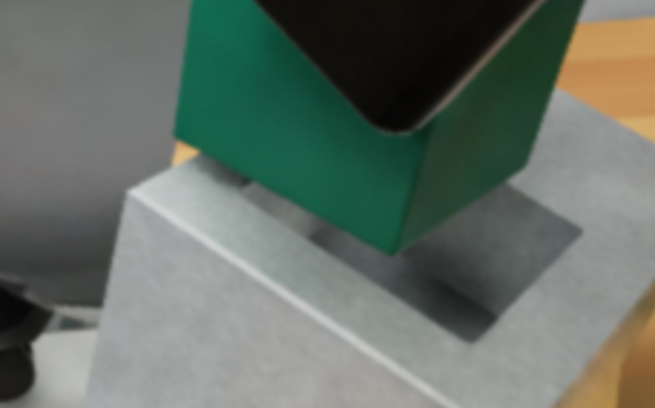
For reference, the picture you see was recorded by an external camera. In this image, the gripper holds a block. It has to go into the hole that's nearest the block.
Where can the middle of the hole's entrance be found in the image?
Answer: (419, 212)
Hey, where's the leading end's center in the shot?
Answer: (355, 154)
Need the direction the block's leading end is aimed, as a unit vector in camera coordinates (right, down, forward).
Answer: [-0.19, 0.78, 0.60]
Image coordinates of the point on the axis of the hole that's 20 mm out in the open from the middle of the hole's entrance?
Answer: (484, 59)
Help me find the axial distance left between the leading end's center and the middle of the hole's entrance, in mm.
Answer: 3.8
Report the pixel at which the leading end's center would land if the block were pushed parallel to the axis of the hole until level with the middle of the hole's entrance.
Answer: (346, 181)
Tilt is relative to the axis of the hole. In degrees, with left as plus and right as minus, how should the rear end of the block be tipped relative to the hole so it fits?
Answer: -6°
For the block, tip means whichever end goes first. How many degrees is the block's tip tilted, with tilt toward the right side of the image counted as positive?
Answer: 6°
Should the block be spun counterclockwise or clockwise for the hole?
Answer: Counterclockwise
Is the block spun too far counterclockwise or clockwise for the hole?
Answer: Clockwise
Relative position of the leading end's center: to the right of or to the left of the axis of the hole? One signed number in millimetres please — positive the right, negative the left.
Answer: -9.1
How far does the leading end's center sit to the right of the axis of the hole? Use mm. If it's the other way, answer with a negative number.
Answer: -9.1
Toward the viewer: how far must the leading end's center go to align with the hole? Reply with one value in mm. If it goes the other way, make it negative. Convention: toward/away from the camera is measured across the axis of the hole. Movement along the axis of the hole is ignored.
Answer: 0.5
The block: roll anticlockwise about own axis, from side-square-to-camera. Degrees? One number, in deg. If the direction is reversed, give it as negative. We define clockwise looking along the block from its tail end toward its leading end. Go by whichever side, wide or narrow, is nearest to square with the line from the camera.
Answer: -28
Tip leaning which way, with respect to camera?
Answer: Toward the camera.
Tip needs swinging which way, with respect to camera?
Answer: Away from the camera.
